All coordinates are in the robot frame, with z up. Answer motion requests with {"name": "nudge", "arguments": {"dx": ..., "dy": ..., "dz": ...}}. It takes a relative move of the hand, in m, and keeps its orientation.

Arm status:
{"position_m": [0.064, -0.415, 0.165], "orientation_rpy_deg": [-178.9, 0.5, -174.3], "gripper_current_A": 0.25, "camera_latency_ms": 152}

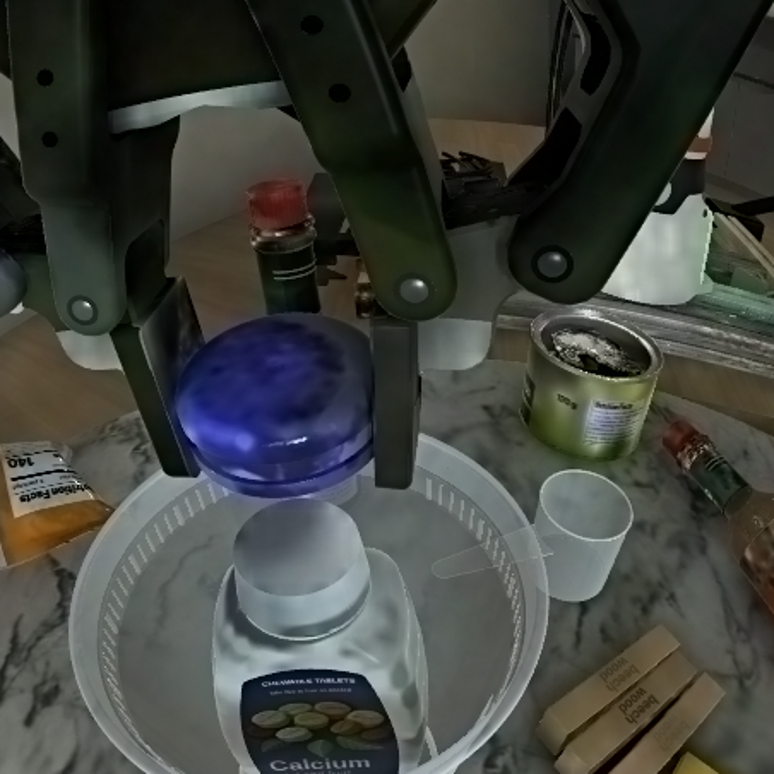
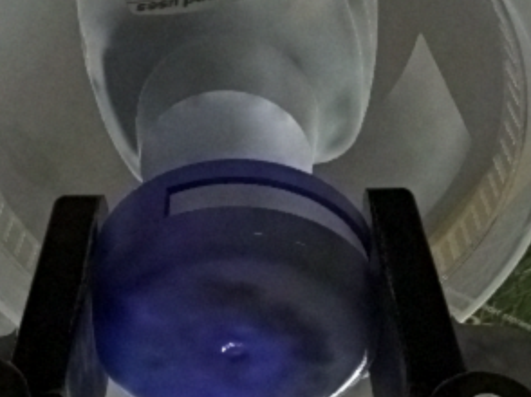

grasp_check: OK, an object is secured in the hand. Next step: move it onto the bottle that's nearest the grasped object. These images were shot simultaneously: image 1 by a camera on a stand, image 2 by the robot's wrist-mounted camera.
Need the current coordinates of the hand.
[0.064, -0.415, 0.165]

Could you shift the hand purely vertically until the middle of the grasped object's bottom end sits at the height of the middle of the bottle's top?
{"name": "nudge", "arguments": {"dx": 0.000, "dy": 0.000, "dz": -0.033}}

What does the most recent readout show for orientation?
[-178.9, 0.5, -174.3]
